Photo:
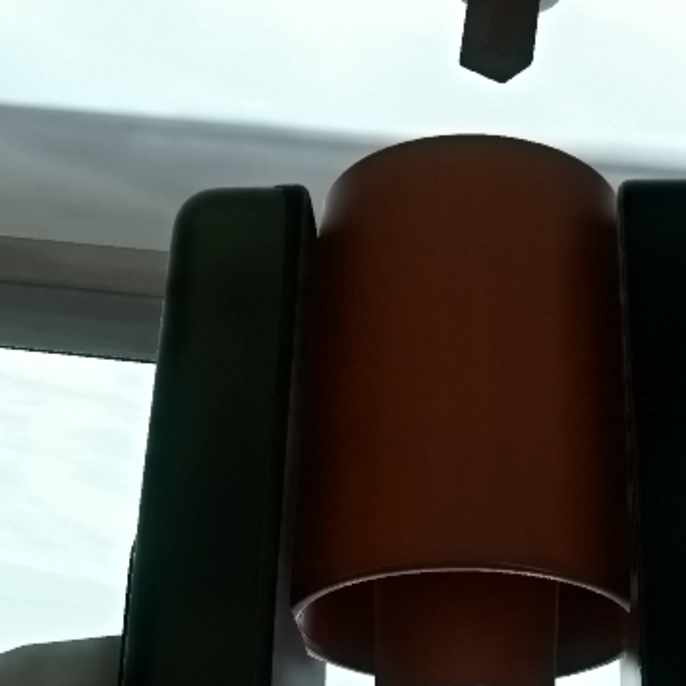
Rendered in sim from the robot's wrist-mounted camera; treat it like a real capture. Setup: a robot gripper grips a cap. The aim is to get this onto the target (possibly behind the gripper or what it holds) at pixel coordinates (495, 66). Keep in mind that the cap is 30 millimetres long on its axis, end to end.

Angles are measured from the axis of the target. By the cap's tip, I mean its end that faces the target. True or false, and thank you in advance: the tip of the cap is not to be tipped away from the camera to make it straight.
True
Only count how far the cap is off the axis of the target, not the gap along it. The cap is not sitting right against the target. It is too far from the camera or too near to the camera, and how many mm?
Too far from the camera, by 1.5 mm.
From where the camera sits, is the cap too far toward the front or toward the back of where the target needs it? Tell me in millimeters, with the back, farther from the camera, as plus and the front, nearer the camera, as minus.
+1.5 mm
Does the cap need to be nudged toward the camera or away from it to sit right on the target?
Toward it
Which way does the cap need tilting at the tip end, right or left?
Right
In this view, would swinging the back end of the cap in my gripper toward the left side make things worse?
No
